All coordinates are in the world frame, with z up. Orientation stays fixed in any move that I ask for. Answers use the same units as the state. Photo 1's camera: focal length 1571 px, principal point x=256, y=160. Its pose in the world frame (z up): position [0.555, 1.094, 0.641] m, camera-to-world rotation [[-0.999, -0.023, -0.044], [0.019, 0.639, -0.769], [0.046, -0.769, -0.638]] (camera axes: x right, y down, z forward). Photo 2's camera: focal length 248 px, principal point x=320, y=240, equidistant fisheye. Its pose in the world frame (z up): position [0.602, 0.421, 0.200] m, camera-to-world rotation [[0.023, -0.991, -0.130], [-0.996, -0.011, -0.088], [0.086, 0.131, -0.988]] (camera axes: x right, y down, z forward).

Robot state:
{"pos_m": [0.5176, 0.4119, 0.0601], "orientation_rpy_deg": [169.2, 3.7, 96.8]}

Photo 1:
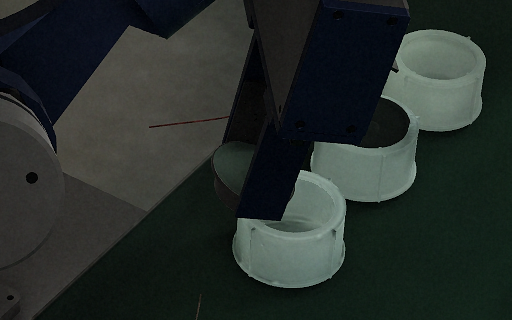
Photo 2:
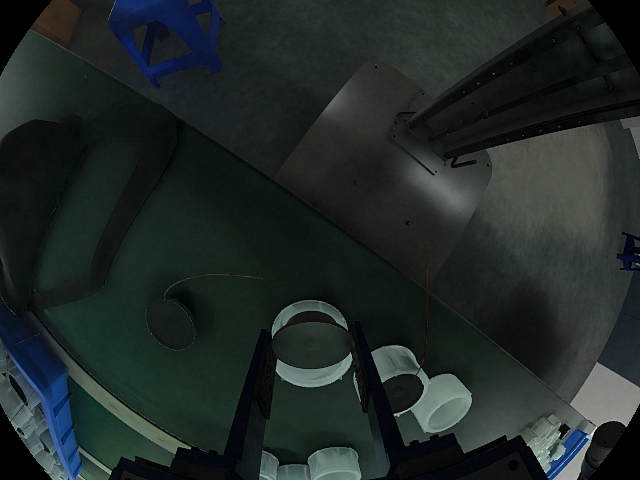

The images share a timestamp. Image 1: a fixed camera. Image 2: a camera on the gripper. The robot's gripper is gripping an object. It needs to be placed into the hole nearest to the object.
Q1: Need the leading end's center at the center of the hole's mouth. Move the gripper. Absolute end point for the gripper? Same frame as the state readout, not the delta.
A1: [0.4873, 0.4105, 0.0549]
